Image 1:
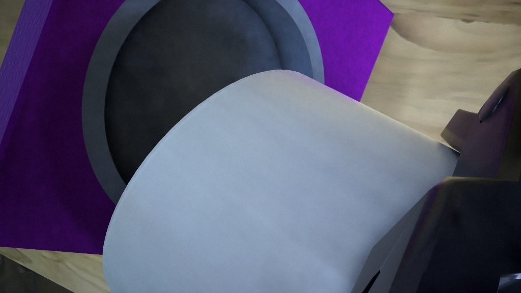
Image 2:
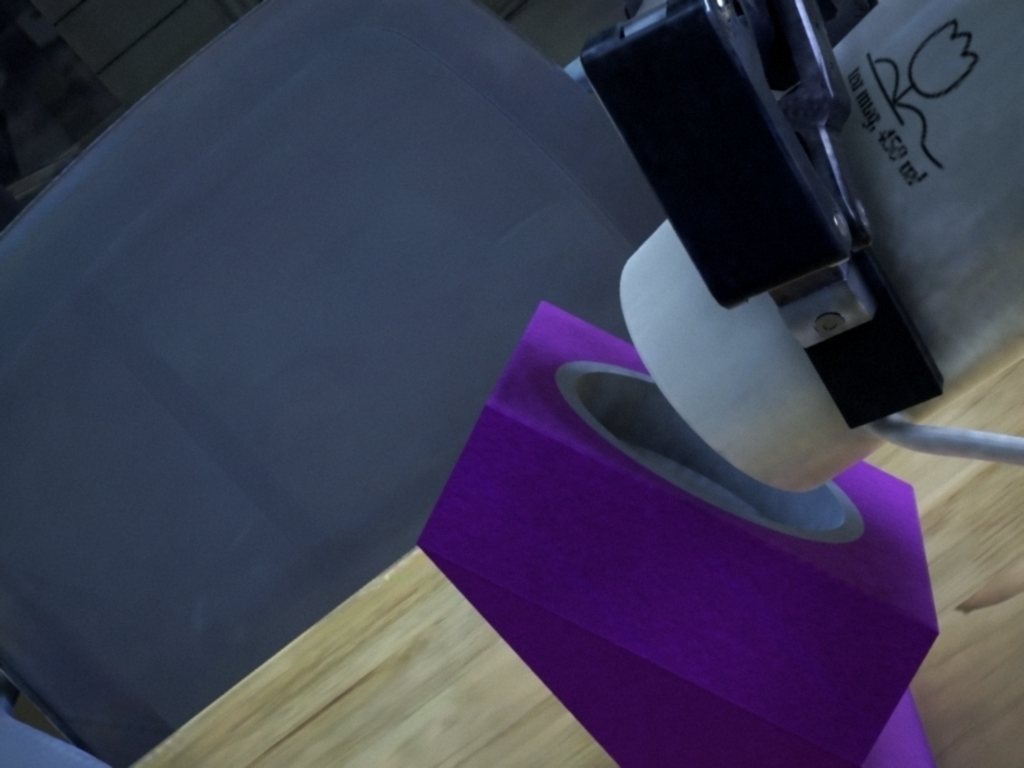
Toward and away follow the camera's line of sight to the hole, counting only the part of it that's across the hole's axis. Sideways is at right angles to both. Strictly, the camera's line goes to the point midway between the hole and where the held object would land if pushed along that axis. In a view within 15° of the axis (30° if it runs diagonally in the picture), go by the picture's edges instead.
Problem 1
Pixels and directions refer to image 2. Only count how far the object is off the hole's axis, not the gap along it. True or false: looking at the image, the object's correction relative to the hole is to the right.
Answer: True

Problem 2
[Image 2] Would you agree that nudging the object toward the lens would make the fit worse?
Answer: Yes

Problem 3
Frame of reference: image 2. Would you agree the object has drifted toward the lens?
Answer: Yes

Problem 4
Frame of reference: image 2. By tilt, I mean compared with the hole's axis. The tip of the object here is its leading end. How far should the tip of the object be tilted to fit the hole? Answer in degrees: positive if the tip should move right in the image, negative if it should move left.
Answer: +21°

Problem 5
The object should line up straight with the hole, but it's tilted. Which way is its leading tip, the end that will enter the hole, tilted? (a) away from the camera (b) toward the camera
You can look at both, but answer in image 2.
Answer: a

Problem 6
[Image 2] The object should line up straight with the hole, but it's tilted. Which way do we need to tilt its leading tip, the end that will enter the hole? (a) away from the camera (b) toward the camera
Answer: b
